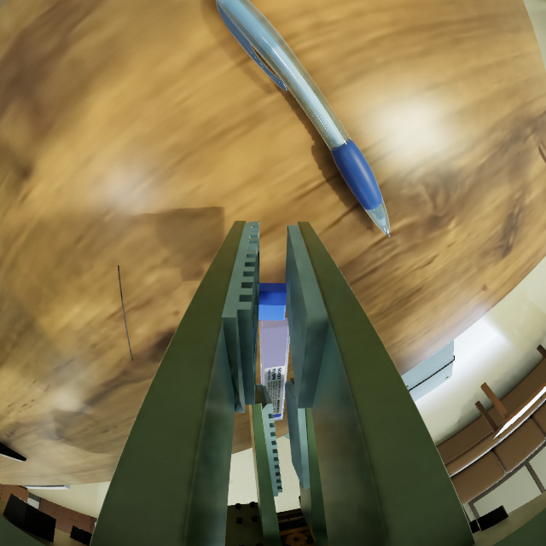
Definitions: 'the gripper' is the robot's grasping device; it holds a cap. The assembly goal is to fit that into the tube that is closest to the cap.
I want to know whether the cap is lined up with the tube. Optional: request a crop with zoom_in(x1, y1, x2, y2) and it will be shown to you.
zoom_in(220, 260, 320, 360)
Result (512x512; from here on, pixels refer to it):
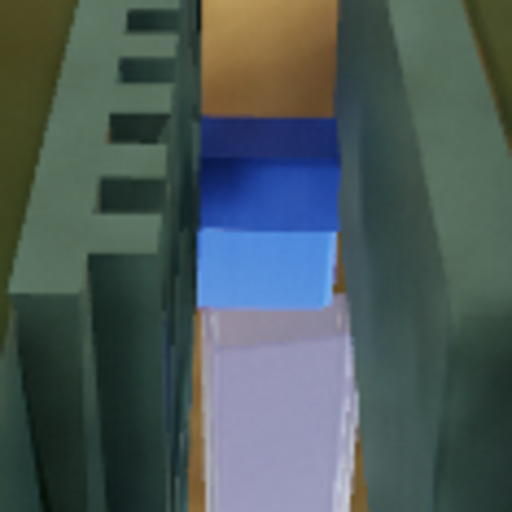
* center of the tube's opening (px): (282, 322)
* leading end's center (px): (259, 292)
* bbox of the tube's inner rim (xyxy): [208, 296, 356, 348]
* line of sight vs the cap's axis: 47 deg
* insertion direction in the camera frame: [-0.01, 0.85, 0.52]
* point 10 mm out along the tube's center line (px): (285, 205)
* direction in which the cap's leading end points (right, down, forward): [-0.02, 0.83, 0.56]
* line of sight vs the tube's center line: 48 deg
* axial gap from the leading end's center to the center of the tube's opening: 4 mm
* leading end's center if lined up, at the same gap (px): (283, 275)
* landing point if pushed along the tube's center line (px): (259, 339)

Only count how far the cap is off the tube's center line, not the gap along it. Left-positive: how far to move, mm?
-2 mm

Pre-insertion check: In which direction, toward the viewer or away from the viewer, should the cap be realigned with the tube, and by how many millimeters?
Away from the viewer, 2 mm

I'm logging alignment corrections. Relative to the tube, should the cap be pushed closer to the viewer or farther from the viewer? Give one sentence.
It should be pushed farther from the viewer.

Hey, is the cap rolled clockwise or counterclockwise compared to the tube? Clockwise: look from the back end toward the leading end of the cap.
clockwise

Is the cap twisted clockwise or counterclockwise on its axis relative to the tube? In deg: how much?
10 deg clockwise

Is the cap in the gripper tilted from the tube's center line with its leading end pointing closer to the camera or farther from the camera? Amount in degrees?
3 deg farther
